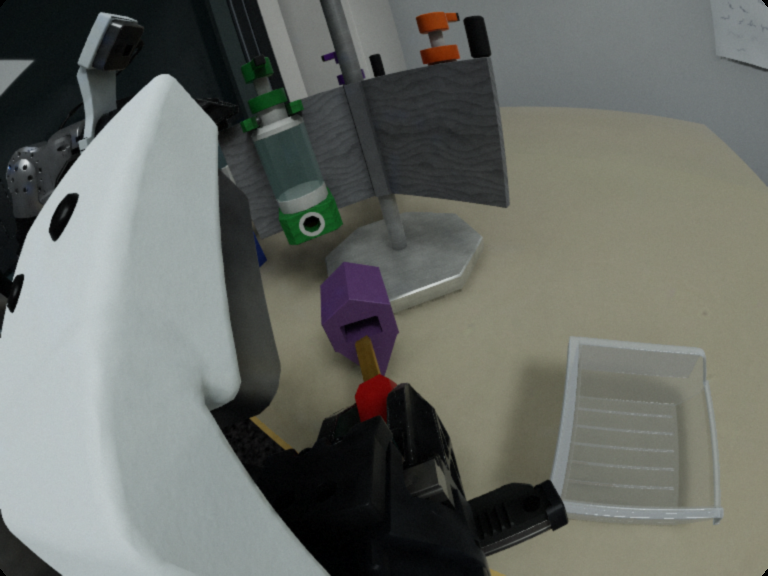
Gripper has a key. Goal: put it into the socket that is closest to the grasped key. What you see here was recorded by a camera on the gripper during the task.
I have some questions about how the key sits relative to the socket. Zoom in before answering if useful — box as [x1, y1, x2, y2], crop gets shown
[230, 220, 450, 440]
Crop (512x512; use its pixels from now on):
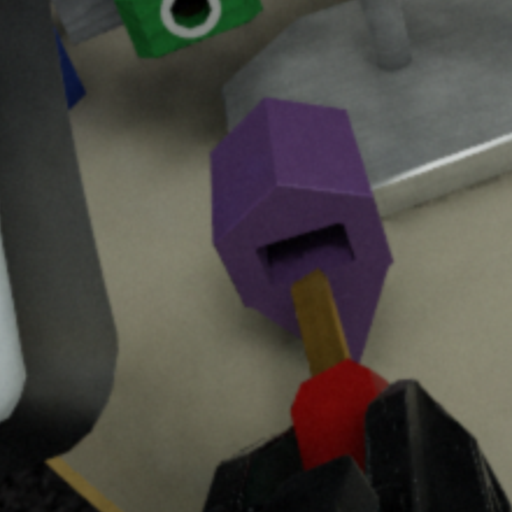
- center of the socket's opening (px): (306, 255)
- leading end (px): (307, 276)
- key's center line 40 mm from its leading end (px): (346, 423)
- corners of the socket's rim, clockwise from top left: (254, 248), (342, 221), (356, 261), (272, 286)
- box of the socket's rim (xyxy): [254, 221, 356, 286]
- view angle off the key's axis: 51°
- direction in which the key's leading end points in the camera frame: [-0.24, -0.64, 0.73]
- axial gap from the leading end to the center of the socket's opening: 15 mm
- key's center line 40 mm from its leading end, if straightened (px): (332, 412)
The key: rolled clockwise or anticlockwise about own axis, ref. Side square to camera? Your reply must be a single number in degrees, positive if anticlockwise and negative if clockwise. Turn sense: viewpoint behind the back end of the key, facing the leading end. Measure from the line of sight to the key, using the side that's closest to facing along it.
25
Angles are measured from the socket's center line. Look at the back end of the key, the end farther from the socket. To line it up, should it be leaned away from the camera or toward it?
Toward it
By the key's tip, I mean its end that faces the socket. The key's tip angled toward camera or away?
toward
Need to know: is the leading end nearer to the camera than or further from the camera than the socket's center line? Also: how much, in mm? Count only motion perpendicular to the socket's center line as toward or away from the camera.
nearer, 7 mm
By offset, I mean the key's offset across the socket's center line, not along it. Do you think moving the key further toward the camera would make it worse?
Yes
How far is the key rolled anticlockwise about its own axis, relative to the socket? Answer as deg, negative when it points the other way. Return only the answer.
19
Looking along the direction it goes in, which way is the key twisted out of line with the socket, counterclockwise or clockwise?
It's twisted 19° counterclockwise out of line.
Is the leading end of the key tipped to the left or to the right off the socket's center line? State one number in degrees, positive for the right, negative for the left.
-3
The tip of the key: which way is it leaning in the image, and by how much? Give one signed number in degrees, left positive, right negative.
3°
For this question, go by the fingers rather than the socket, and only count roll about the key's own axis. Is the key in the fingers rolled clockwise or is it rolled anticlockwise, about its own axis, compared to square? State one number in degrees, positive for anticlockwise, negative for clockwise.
8
